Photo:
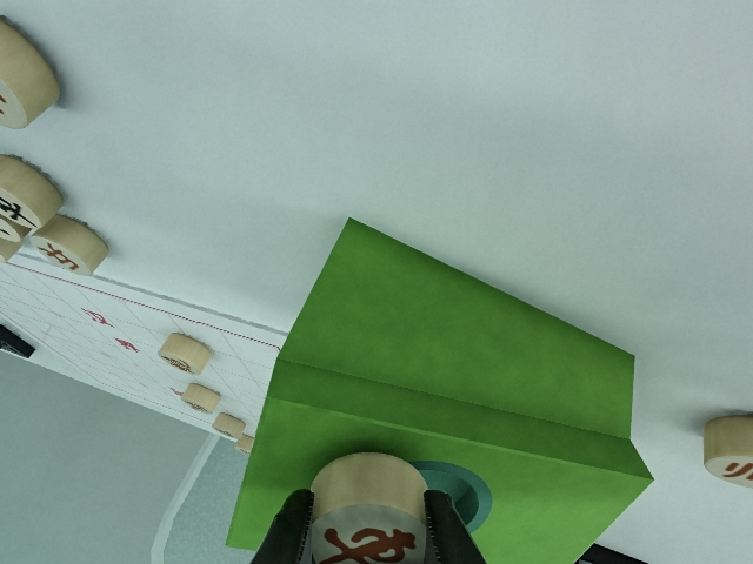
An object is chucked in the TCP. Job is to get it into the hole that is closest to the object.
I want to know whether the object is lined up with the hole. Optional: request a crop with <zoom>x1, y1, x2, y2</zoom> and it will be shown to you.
<zoom>150, 204, 510, 564</zoom>
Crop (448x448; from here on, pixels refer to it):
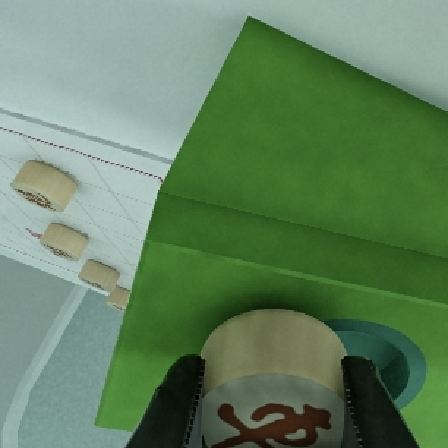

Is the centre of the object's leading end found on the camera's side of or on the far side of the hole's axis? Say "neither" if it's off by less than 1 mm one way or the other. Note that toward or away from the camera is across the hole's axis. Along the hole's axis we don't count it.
Camera's side

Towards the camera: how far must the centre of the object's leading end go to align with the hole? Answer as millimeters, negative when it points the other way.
-13

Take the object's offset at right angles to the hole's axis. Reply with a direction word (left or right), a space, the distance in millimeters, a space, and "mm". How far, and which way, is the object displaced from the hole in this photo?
left 11 mm

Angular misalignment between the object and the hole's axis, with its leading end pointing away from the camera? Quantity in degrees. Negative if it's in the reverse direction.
5

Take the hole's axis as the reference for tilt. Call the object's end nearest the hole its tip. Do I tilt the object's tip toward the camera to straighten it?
Yes.
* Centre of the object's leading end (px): (273, 359)
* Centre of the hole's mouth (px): (336, 378)
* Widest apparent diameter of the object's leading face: 146 px
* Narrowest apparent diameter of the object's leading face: 101 px
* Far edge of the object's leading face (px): (278, 407)
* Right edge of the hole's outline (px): (409, 374)
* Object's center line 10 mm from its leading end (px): (272, 414)
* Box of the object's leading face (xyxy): [200, 305, 347, 407]
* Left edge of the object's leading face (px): (201, 362)
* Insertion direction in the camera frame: [-0.02, -0.51, 0.86]
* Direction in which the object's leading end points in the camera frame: [0.01, -0.44, 0.90]
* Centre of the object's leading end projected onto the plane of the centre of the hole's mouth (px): (273, 336)
